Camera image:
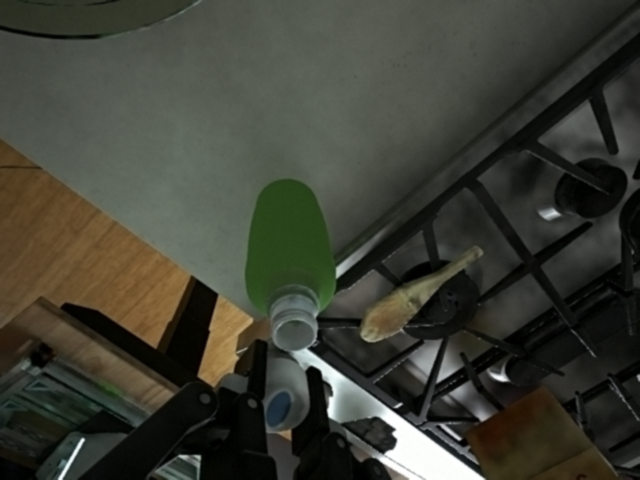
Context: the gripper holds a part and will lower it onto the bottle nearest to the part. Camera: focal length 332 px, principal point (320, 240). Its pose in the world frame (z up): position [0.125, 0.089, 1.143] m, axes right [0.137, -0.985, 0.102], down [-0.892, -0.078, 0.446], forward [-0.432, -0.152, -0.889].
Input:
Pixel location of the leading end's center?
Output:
(277, 382)

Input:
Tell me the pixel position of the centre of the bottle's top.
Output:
(294, 335)

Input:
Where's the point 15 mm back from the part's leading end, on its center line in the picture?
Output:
(278, 406)

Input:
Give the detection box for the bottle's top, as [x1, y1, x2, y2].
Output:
[271, 317, 316, 352]

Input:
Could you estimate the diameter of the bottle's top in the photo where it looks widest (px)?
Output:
46 px

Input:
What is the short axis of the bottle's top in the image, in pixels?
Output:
35 px

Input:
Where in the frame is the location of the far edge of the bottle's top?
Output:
(294, 352)

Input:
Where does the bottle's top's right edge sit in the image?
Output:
(317, 334)

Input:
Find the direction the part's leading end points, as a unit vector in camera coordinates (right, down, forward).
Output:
[-0.15, -0.32, 0.94]

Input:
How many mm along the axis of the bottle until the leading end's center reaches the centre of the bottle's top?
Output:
26.4 mm

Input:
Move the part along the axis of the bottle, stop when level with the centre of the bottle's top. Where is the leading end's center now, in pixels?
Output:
(277, 344)

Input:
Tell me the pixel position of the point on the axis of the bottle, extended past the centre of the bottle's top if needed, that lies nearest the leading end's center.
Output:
(296, 372)

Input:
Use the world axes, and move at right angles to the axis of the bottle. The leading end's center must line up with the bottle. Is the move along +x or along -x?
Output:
+x

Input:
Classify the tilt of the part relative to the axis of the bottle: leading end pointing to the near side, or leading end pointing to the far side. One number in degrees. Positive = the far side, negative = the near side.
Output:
8

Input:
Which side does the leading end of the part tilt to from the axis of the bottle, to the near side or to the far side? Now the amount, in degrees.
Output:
Far side, 8°

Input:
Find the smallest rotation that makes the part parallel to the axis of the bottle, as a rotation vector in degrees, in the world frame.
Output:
[-2, -8, 0]

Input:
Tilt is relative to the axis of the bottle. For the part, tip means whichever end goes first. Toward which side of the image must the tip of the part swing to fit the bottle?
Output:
Right

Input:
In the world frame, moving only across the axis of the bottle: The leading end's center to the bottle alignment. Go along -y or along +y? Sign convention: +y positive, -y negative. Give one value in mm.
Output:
-8.9

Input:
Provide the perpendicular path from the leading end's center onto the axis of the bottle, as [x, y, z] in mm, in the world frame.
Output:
[7.3, -8.9, 0.0]

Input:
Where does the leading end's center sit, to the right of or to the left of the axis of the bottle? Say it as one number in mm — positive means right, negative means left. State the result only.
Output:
-9.7

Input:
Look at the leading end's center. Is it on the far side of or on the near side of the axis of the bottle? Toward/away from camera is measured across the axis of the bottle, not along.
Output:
Far side

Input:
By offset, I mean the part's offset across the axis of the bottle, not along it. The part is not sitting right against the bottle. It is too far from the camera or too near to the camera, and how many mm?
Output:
Too far from the camera, by 6.3 mm.
